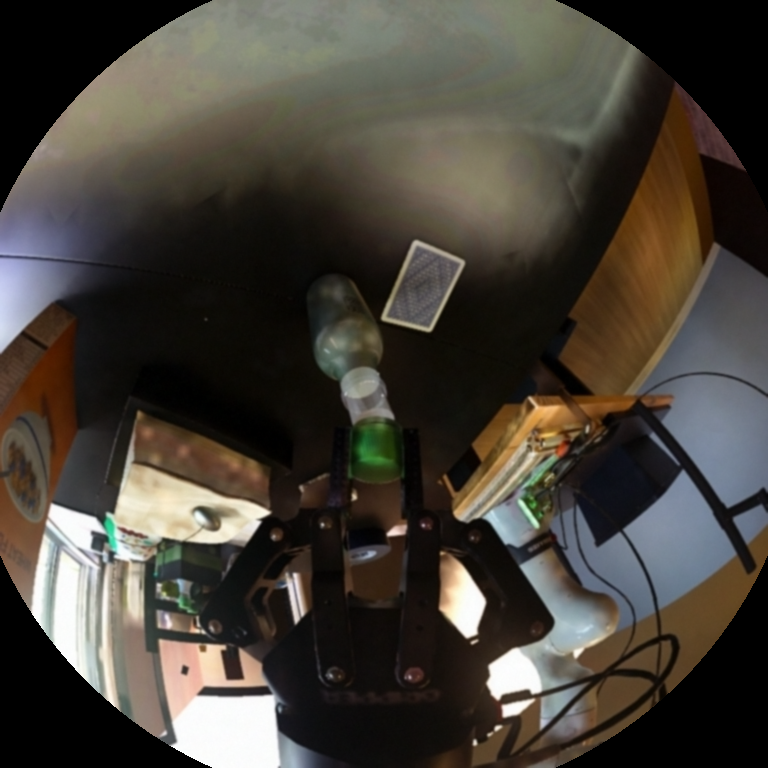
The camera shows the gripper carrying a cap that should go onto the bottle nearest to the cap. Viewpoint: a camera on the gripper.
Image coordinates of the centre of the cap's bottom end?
[377, 431]

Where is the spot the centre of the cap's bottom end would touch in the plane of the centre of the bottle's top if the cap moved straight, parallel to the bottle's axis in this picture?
[375, 426]

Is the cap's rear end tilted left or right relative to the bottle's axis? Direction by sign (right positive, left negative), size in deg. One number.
-17

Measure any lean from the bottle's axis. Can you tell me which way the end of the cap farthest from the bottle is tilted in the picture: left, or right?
Left

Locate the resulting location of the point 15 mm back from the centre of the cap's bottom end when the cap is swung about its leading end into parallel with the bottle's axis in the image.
[385, 455]

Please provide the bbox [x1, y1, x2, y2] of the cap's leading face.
[351, 415, 402, 445]

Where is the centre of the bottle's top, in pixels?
[374, 423]

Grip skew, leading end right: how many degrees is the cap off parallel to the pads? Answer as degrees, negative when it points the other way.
0

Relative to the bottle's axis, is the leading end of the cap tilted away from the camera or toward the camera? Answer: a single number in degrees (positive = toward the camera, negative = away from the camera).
1

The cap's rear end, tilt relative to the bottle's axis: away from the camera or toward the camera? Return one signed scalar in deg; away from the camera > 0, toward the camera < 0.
1

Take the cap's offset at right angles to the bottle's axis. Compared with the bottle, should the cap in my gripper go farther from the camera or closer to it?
It should go closer to the camera.

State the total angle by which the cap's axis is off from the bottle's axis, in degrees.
17
